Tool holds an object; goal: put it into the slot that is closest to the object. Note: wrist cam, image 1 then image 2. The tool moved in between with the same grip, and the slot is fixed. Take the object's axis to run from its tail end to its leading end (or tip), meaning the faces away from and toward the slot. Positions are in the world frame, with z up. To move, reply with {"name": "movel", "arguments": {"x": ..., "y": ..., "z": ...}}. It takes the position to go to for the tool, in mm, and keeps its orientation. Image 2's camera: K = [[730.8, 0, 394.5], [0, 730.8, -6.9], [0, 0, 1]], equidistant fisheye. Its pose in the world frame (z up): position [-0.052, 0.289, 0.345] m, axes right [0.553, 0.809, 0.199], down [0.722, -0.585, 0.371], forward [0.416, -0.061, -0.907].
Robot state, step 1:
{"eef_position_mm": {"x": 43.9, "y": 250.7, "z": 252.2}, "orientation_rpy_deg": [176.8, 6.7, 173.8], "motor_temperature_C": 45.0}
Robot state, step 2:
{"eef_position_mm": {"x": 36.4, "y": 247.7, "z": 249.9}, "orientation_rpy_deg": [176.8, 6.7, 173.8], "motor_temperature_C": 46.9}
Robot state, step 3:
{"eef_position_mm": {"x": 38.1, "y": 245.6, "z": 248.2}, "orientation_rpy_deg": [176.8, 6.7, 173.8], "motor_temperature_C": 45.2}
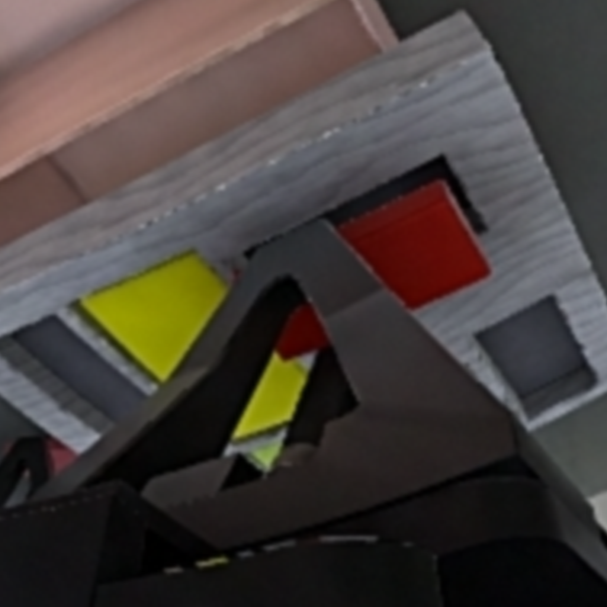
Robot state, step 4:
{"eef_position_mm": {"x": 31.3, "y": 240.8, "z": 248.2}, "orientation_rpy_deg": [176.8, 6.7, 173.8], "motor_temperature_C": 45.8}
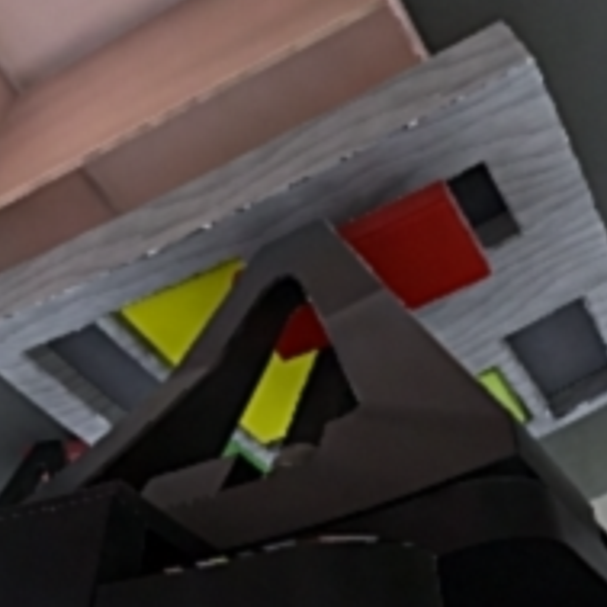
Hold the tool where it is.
{"name": "movel", "arguments": {"x": 31.3, "y": 240.8, "z": 248.2}}

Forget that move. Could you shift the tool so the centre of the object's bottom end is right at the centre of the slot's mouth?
{"name": "movel", "arguments": {"x": 39.0, "y": 246.1, "z": 243.0}}
